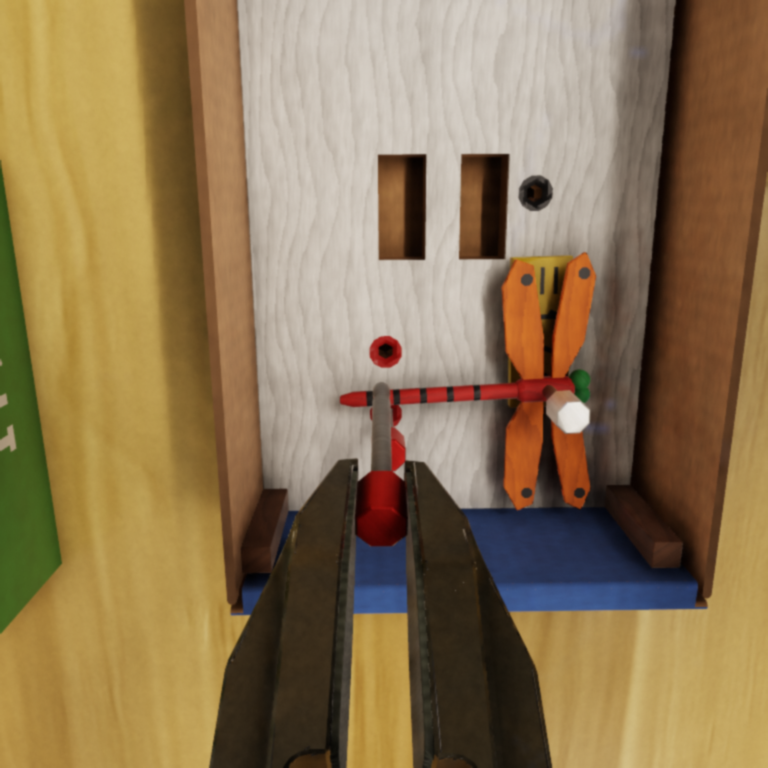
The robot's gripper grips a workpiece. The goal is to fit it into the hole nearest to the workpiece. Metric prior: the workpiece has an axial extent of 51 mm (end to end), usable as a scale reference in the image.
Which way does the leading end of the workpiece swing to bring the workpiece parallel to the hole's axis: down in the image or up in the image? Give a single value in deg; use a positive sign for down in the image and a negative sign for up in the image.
+14
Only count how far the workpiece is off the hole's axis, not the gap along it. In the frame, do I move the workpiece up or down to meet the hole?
down
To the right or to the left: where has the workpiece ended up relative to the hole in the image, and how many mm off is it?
To the left, 1.9 mm
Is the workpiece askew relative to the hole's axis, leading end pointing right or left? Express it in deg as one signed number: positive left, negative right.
-1
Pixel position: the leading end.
(381, 384)
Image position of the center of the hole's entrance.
(385, 352)
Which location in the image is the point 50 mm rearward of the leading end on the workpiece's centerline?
(381, 524)
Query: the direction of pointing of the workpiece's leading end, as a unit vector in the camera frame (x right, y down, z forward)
[0.00, -0.48, 0.88]
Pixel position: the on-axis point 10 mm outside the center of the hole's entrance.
(386, 359)
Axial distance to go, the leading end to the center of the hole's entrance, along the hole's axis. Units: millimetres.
Hard to tell when looking along the axis: roughly 35 to 57 mm. A side view would help.
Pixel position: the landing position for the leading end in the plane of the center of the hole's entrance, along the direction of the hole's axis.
(379, 342)
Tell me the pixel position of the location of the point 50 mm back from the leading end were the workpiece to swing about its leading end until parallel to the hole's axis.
(385, 461)
